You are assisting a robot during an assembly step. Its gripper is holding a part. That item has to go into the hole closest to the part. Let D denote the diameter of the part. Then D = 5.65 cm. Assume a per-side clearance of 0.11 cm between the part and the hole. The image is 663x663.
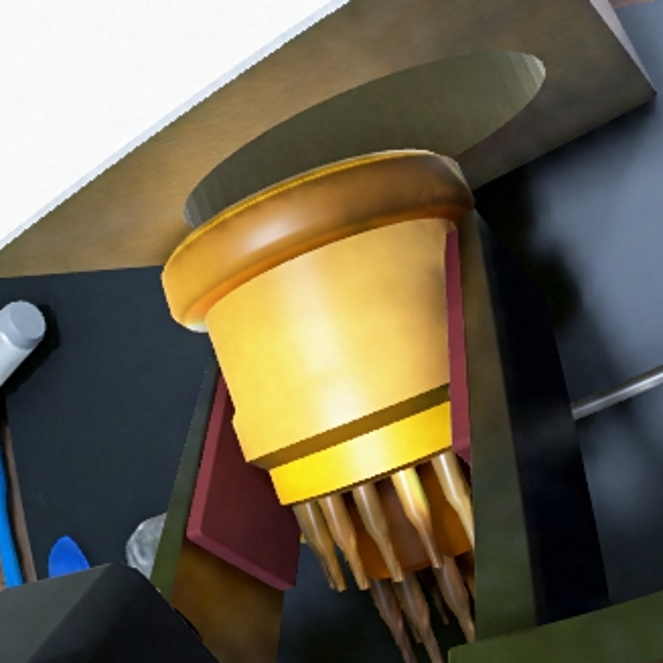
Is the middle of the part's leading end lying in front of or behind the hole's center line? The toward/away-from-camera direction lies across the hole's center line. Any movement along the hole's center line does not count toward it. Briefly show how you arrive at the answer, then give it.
Leading end at (309, 222), hole at (368, 153)
Gap along the axis ≈ 1.8 mm
Pushed straight in, it lands at (306, 213)
Its miss has a component of 31.6 px away from the viewer
Scale that way ≈ 1.46 px/mm
Offset = 31.6 / 1.46 = 21.6 mm
=> behind
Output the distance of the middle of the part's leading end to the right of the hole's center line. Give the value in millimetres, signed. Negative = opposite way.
-13.2
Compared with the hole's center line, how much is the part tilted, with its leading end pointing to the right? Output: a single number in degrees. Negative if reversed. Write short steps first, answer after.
Leading end at (309, 222)
50 mm back along its center line: (414, 488)
If it were straight, that would be at (415, 485)
The difference has a component of 0.5 px to the left
At about 5.86 px/mm, that's 0.5 / 5.86 = 0.1 mm
Its back end leans asin(0.1 / 50) = 0° that way
=> 0
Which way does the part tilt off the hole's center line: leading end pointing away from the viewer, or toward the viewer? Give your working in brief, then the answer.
If it were straight, the part would be seen about 78° from end-on
It's seen about 74° from end-on
Its back end leans 78 - 74 = 4° toward the viewer, so its leading end points away from the viewer
=> away
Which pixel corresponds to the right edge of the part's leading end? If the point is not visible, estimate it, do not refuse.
(453, 164)
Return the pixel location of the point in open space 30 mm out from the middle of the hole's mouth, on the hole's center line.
(445, 338)
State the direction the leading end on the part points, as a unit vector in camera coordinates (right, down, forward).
[-0.35, -0.90, 0.26]
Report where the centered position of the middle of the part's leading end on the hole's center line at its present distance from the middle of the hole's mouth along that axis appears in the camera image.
(373, 163)
